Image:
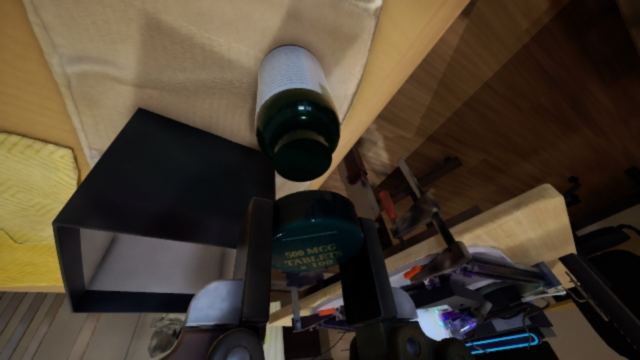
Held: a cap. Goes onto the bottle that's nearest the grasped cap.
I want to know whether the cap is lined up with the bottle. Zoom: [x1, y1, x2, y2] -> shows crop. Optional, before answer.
[180, 40, 390, 250]
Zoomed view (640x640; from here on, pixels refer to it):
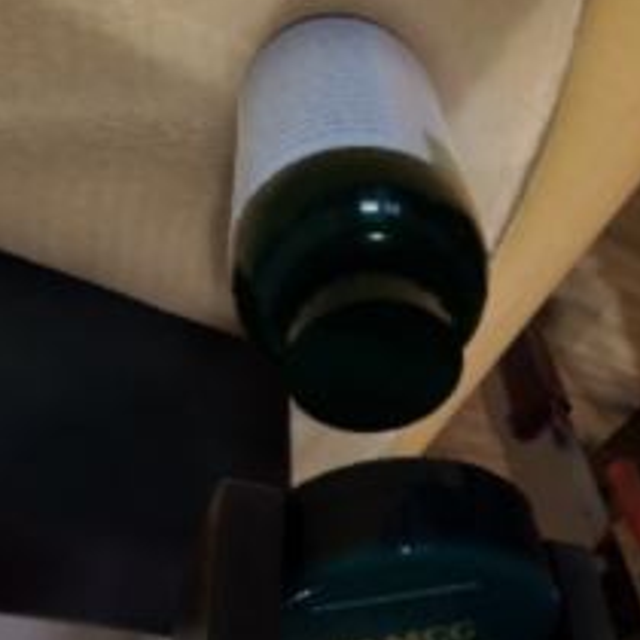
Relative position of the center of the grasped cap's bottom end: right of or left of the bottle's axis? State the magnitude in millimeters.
1.1 mm left
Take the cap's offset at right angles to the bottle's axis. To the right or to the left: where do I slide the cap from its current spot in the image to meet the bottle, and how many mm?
To the right, 1.1 mm
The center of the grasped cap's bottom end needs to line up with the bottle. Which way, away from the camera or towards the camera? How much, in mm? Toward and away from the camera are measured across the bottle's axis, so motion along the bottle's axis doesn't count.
0.6 mm towards
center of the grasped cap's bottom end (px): (392, 550)
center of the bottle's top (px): (375, 372)
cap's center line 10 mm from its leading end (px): (401, 616)
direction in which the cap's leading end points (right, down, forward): [-0.14, -0.72, 0.68]
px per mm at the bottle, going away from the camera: 4.4
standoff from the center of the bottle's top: 35.0 mm
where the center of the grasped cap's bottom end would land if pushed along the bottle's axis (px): (369, 375)
